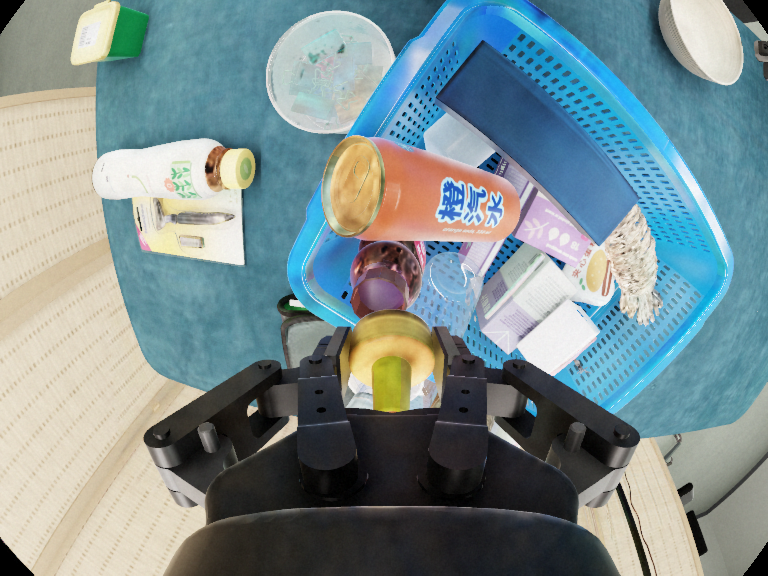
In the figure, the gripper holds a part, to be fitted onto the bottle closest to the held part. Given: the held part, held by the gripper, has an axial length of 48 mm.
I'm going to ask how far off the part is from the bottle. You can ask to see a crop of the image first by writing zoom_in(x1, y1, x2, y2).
zoom_in(290, 210, 540, 460)
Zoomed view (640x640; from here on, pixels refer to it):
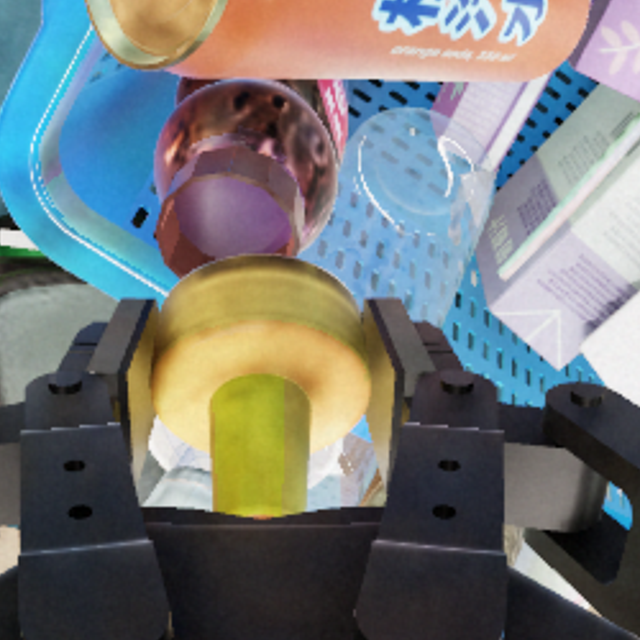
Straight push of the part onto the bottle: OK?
No. Swing the part's tail end 7.7° left and 8.0° to the near side, pivoting on its leading end. Move the part 11.5 mm left and 3.1 mm to the far side. Then slide it straight on.
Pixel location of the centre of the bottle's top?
[226, 238]
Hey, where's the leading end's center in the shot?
[260, 327]
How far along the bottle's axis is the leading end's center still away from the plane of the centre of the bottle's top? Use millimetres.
36.0 mm
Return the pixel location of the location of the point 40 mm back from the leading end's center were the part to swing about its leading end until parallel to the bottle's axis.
[233, 471]
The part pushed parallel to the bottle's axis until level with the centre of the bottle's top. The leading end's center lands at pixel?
[276, 238]
